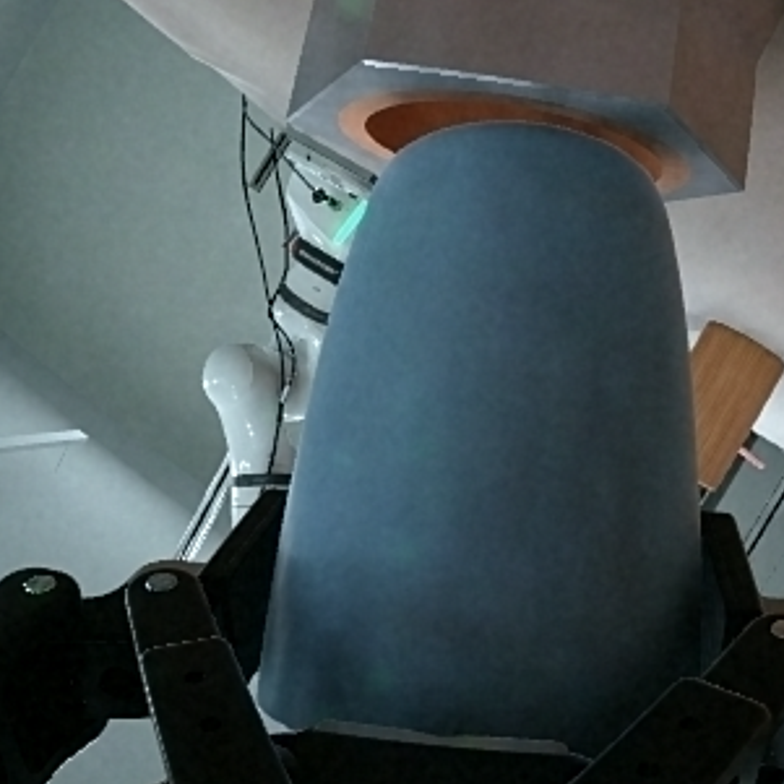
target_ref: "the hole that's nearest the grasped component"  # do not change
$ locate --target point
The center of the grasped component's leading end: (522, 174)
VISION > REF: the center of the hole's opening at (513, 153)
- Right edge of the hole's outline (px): (660, 178)
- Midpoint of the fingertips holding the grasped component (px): (497, 529)
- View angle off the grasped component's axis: 64°
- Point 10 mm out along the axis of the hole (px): (505, 196)
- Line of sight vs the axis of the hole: 75°
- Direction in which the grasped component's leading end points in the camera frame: [0.08, -0.96, 0.27]
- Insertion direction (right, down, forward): [0.16, -0.99, 0.06]
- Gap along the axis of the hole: 7 mm
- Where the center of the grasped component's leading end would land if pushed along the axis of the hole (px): (527, 139)

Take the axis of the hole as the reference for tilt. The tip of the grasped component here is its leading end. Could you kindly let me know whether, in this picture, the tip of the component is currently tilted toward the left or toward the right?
The tip is tilted toward the left.

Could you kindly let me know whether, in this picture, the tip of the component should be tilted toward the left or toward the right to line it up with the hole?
The tip should be tilted toward the right.

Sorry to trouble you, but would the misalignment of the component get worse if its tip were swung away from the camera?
Yes

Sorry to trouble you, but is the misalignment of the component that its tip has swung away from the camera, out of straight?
Yes

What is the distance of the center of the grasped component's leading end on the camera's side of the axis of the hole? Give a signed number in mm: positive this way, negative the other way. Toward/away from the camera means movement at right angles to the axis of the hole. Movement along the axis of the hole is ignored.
12

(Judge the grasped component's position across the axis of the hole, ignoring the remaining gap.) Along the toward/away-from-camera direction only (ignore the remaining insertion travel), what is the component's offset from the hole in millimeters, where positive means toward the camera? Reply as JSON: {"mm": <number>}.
{"mm": 12}

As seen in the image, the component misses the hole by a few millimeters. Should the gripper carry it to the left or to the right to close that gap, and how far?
To the left, 3 mm
